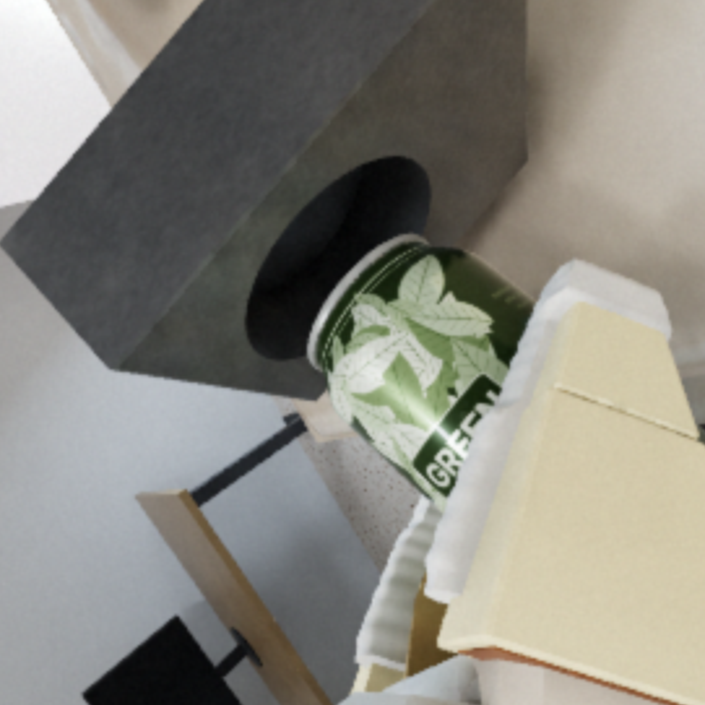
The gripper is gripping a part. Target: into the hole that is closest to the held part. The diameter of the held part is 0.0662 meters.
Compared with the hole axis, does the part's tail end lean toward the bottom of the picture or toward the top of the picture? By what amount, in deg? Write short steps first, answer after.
Leading end at (369, 303)
50 mm back along its center line: (486, 403)
If it were straight, that would be at (484, 405)
The difference has a component of 3.3 px toward the top of the picture
At about 3.29 px/mm, that's 3.3 / 3.29 = 1.0 mm
Its tail end leans asin(1.0 / 50) = 1° that way, so its leading end points toward the bottom of the picture
Answer: 1° up
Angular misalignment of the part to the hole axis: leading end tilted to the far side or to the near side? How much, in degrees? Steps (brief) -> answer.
If it were straight, the part would be seen about 67° from end-on
It's seen about 68° from end-on
Its tail end leans 68 - 67 = 1° to the far side, so its leading end points to the near side
Answer: 1° to the near side
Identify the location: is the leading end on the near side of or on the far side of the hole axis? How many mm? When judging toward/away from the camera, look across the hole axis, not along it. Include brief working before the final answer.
Leading end at (369, 303), hole at (347, 268)
Gap along the axis ≈ 2.7 mm
Pushed straight in, it lands at (363, 298)
Its miss has a component of 31.9 px to the far side
Scale that way ≈ 1.41 px/mm
Offset = 31.9 / 1.41 = 22.6 mm
Answer: 22.6 mm to the far side
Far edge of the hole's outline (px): (381, 299)
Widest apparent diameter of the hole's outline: 249 px
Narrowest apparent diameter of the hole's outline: 119 px
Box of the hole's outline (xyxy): [245, 156, 430, 360]
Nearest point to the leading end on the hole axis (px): (354, 274)
